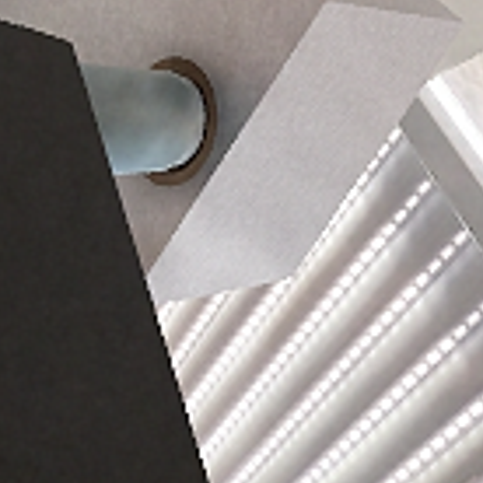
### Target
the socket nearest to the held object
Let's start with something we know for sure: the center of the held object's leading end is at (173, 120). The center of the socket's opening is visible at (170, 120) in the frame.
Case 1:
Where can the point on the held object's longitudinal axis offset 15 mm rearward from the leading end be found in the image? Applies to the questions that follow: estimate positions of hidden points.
(109, 118)
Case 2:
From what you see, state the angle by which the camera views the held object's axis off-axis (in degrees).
41°
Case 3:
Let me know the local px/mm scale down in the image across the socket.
6.3
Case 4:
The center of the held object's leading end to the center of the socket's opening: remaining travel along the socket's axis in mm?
4.1 mm
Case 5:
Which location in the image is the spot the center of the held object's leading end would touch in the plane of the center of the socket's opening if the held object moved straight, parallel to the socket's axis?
(189, 120)
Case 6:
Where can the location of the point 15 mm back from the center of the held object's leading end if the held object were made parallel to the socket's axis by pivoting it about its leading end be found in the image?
(109, 119)
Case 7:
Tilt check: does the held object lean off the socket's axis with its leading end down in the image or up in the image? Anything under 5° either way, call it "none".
none
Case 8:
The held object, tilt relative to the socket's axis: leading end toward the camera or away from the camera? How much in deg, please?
0°
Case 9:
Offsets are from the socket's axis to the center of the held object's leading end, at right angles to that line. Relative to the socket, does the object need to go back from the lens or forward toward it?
Back from the lens, 4.3 mm.
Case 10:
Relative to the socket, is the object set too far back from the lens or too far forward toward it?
Too far forward toward the lens, 4.3 mm.
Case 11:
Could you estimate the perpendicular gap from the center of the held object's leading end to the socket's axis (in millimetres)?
4.3 mm
